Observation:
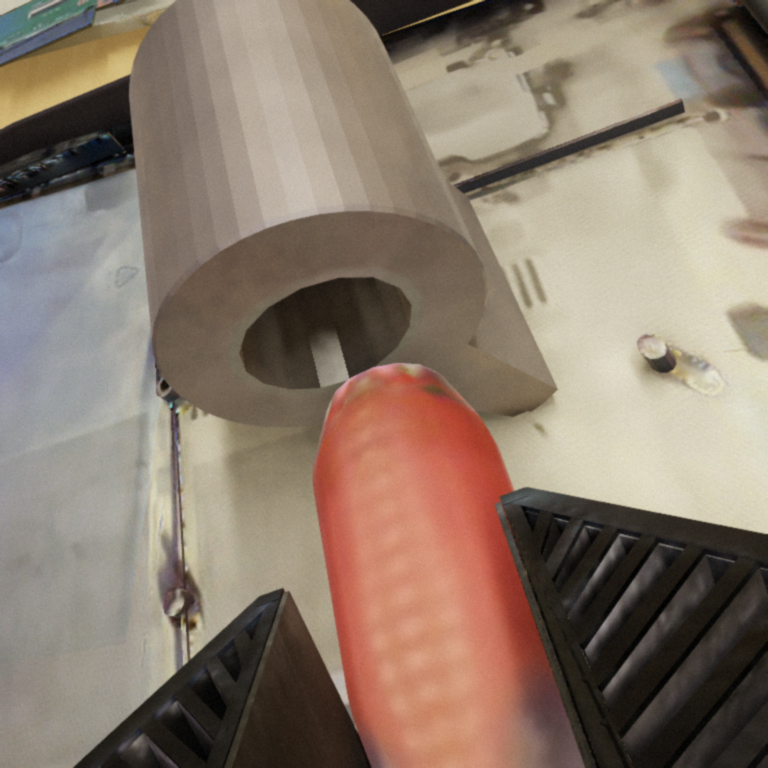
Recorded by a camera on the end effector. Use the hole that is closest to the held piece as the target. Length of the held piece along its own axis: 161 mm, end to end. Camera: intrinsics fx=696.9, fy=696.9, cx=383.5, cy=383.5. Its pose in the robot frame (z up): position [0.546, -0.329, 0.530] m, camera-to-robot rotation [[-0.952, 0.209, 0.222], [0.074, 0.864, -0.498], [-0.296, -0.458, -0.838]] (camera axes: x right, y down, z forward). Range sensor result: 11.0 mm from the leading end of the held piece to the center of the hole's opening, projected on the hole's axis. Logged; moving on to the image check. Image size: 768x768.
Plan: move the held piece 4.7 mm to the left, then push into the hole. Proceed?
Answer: No. Tilt the held piece's rear end 4° further from the camera, pivoting on its leading end. Then make that move, and slide it straight in.
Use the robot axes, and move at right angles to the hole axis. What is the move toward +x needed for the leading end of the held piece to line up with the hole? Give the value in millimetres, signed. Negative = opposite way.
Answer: 4.6
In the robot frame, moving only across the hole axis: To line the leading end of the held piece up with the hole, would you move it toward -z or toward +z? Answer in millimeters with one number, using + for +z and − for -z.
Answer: 0.3
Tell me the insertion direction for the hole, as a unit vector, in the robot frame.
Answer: [0.19, -0.98, 0.00]
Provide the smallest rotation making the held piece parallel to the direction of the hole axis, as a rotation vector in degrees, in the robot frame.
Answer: [-4, -1, 0]
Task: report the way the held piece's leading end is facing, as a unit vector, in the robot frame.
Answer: [0.18, -0.98, -0.06]
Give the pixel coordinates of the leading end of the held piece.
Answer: [379, 390]
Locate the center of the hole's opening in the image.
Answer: [328, 338]
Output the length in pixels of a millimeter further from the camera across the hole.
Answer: 4.3
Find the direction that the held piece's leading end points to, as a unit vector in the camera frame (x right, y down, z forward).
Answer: [-0.22, -0.78, 0.58]
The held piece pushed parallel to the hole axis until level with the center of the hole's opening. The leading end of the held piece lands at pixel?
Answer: [360, 326]
